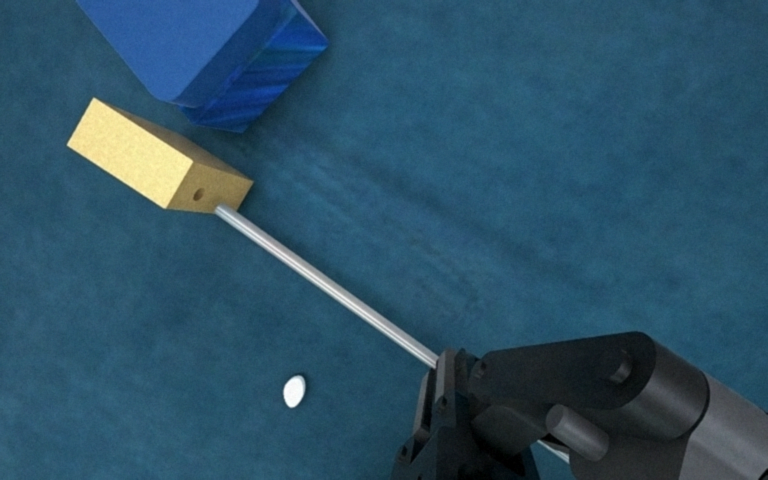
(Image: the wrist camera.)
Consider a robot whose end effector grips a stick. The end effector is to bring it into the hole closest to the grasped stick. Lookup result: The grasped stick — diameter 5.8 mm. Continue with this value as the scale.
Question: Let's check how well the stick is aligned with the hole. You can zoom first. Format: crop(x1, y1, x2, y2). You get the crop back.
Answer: crop(160, 150, 270, 260)
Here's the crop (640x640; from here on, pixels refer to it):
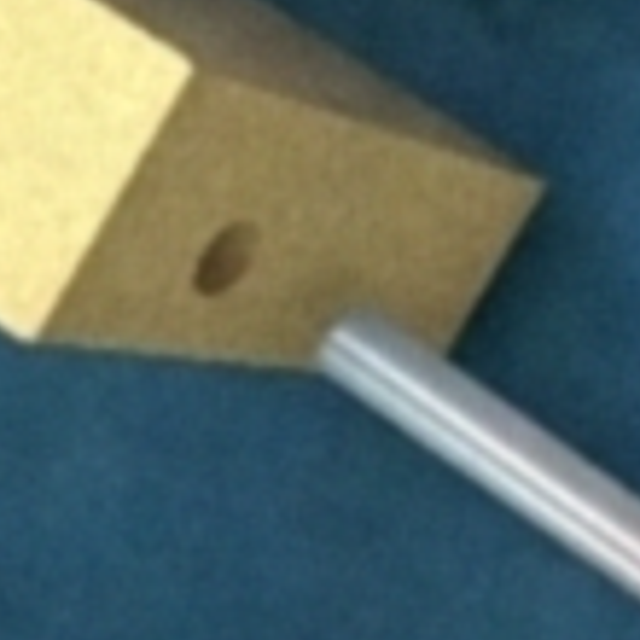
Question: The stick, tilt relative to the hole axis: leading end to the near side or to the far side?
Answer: Far side
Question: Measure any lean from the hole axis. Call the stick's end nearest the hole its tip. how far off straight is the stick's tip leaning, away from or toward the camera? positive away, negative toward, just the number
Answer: +3°
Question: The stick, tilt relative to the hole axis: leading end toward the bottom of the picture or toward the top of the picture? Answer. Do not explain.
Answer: Up
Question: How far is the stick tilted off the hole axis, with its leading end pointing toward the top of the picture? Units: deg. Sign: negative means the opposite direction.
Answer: 3
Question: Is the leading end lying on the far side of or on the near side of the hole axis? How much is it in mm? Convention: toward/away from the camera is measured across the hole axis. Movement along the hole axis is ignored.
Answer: 1 mm to the far side
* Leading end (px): (341, 335)
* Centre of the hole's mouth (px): (228, 257)
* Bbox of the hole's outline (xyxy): [194, 219, 261, 296]
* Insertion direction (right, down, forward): [-0.84, -0.53, 0.06]
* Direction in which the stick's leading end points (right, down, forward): [-0.82, -0.56, 0.12]
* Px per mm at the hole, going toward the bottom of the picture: 13.6
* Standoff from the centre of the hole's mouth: 10 mm
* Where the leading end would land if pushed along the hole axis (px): (232, 264)
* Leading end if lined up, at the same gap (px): (338, 328)
